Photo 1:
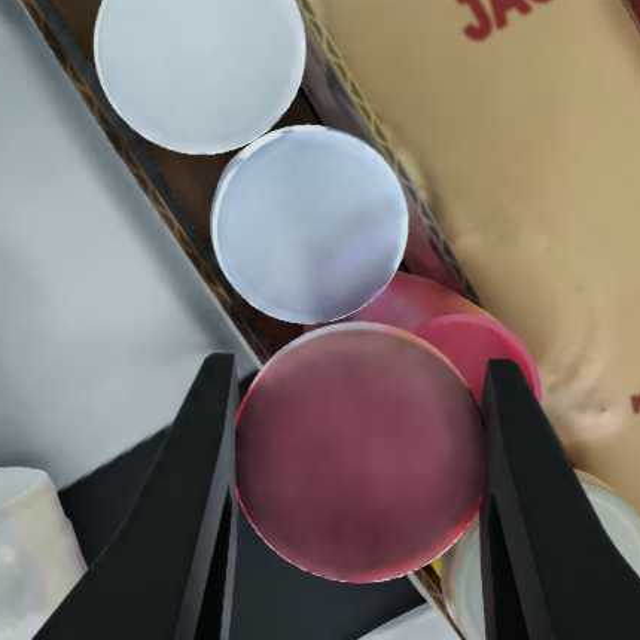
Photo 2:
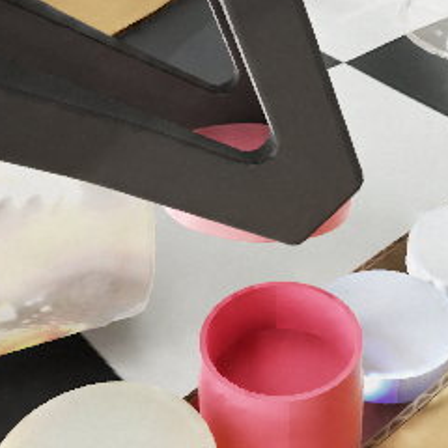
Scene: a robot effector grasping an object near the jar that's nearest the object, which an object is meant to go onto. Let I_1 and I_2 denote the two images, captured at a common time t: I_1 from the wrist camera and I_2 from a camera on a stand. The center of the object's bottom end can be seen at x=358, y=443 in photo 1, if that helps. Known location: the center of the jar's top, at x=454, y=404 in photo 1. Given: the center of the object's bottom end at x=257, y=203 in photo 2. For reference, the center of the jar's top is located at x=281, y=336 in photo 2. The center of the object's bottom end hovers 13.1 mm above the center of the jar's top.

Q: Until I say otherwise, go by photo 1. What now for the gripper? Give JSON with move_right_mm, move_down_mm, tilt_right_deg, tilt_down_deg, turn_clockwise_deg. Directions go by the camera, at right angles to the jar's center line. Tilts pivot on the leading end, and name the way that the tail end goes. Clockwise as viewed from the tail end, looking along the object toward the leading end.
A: {"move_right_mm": 16.5, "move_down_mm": -0.6, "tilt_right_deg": 14, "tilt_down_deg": 7, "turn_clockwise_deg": 0}
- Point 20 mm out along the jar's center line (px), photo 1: x=505, y=448
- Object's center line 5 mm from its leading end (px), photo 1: x=359, y=451
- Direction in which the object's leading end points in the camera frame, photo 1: [0.05, -0.09, 0.99]
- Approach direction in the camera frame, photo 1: [-0.19, -0.20, 0.96]
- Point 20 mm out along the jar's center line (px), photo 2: x=281, y=232
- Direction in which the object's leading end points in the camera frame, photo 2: [-0.07, 0.98, 0.21]
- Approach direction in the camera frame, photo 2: [-0.01, 0.89, 0.45]
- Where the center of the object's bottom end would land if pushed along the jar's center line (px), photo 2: x=258, y=266
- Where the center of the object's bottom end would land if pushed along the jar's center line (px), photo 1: x=335, y=415
